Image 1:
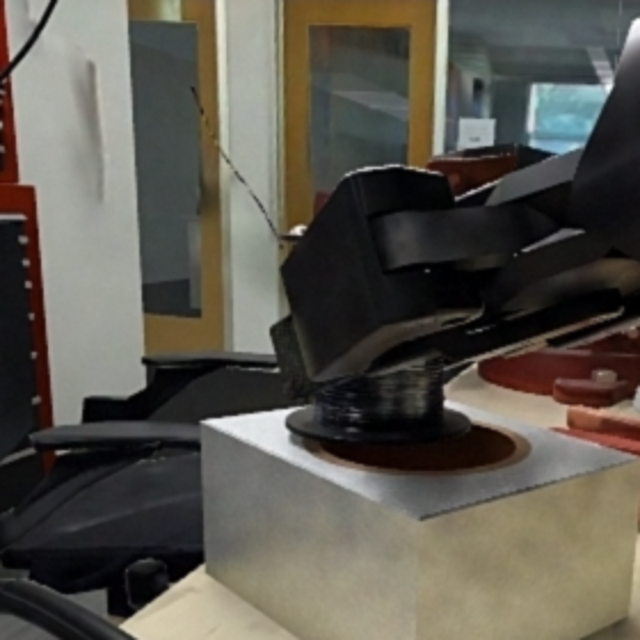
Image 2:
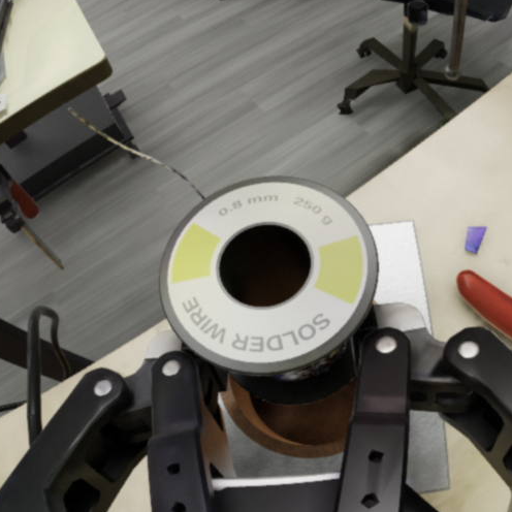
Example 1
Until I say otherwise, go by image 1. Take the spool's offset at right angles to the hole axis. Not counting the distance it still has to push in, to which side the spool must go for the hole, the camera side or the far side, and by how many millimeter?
To the camera side, 6.8 mm.
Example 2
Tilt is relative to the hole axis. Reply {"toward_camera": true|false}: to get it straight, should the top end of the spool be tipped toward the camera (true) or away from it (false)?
{"toward_camera": true}
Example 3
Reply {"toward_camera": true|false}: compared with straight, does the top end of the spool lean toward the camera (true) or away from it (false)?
{"toward_camera": false}
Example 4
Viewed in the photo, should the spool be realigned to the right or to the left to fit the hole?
Right
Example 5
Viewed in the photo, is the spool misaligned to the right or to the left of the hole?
Left
